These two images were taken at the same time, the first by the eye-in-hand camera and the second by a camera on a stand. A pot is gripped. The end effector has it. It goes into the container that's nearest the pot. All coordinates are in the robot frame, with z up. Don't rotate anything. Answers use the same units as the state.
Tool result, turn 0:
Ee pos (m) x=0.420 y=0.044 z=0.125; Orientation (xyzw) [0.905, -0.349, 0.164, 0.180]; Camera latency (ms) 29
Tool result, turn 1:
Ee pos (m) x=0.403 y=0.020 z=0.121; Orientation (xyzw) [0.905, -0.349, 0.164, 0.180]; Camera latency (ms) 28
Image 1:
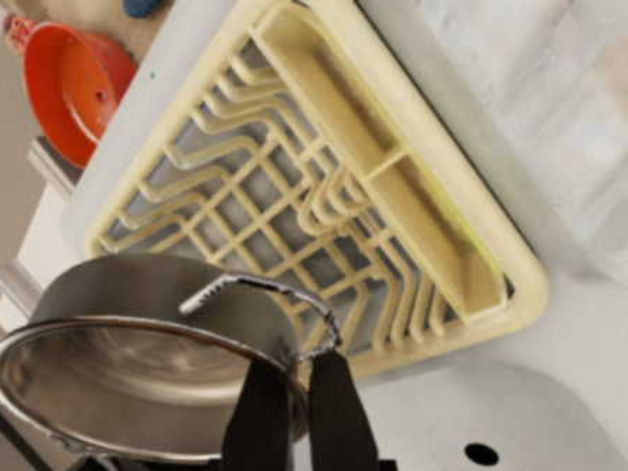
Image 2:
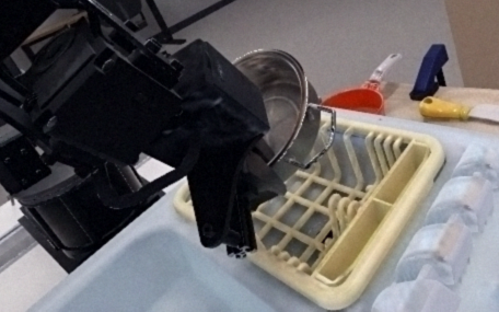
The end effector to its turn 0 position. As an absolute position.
x=0.420 y=0.044 z=0.125
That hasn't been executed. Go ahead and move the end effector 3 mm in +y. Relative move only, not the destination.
x=0.000 y=0.003 z=0.000
